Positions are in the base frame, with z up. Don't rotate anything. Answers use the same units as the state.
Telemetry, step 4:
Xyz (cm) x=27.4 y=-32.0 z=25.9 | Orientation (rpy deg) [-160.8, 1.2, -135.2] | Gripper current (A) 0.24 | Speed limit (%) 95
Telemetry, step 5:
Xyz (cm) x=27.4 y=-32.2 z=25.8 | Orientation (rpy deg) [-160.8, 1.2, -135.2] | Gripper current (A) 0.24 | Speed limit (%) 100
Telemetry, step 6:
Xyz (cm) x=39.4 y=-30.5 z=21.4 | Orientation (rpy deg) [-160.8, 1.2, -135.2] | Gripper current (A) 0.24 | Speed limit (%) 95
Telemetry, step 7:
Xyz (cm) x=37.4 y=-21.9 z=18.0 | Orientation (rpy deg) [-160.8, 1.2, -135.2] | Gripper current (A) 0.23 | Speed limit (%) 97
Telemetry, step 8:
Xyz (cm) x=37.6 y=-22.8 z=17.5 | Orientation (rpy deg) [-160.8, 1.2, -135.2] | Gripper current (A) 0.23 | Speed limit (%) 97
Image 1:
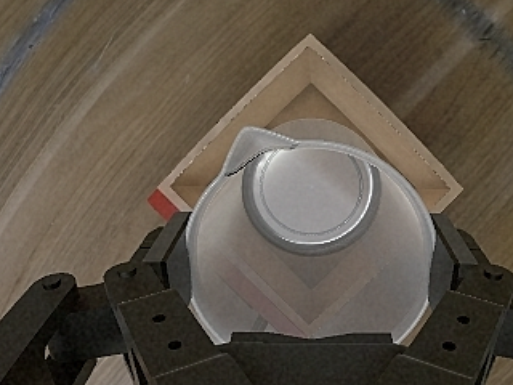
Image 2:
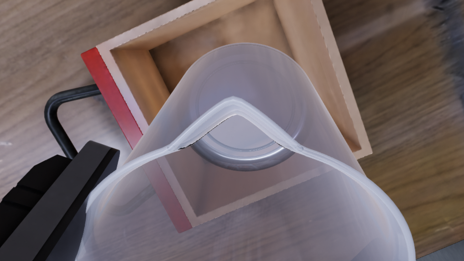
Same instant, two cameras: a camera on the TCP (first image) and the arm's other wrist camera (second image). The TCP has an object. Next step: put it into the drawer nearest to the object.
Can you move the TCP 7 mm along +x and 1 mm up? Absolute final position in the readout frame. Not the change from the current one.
x=38.3 y=-22.8 z=17.6
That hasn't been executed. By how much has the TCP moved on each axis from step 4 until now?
x=10.2 y=9.2 z=-8.4
